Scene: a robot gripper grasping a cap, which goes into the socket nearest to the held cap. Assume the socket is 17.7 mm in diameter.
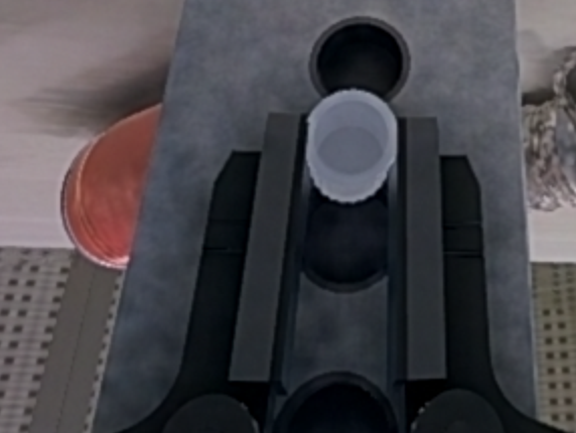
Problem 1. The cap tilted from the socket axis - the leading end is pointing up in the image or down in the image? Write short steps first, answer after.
Leading end at x=349, y=162
10 mm back along its center line: x=350, y=147
If it were straight, that would be at x=347, y=144
The difference has a component of 2.6 px down in the image
At about 6.12 px/mm, that's 2.6 / 6.12 = 0.4 mm
Its back end leans asin(0.4 / 10) = 2° that way, so its leading end points up in the image
So: Up
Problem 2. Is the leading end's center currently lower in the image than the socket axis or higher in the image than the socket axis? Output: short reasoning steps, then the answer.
Leading end at x=349, y=162, socket at x=348, y=229
Gap along the axis ≈ 9.9 mm
Pushed straight in, it lands at x=352, y=177
Its miss has a component of 52.6 px up in the image
Scale that way ≈ 5.74 px/mm
Offset = 52.6 / 5.74 = 9.2 mm
So: Higher
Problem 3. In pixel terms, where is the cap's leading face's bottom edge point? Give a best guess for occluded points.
x=346, y=204
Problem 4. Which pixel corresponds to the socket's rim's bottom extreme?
x=344, y=284
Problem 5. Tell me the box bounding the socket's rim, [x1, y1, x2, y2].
[298, 178, 398, 284]
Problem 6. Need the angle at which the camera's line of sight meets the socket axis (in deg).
12°
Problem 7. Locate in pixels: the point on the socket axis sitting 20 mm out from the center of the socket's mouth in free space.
x=343, y=203
